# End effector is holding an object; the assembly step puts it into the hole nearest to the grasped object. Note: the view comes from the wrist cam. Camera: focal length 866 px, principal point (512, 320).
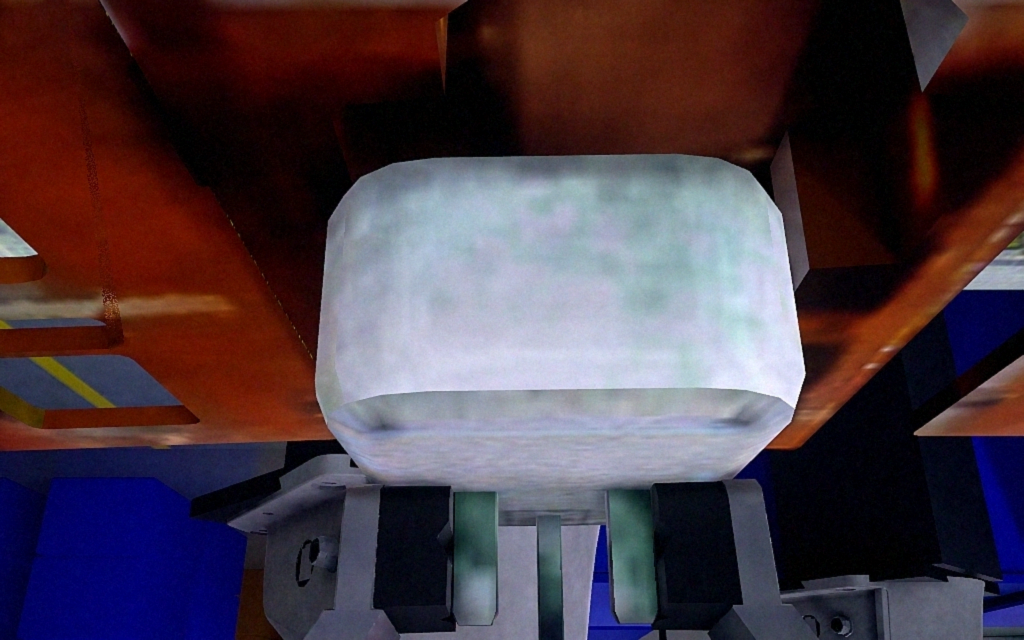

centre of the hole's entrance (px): (656, 197)
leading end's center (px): (547, 285)
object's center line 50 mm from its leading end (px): (556, 629)
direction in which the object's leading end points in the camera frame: [-0.01, -0.92, 0.39]
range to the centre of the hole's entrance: 13.6 cm
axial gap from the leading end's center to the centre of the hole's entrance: 12.2 mm
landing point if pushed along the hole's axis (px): (546, 217)
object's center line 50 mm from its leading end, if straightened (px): (552, 628)
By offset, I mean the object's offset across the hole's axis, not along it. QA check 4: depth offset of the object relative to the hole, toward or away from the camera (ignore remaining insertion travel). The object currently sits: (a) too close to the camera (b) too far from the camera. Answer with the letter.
b
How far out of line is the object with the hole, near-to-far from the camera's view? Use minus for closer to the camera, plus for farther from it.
+4.0 mm
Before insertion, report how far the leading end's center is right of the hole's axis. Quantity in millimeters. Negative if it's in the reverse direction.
-17.4
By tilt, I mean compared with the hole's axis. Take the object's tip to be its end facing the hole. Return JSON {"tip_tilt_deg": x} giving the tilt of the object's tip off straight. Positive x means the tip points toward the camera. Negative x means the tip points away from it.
{"tip_tilt_deg": 2}
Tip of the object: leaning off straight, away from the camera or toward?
Toward
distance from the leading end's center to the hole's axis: 17.8 mm
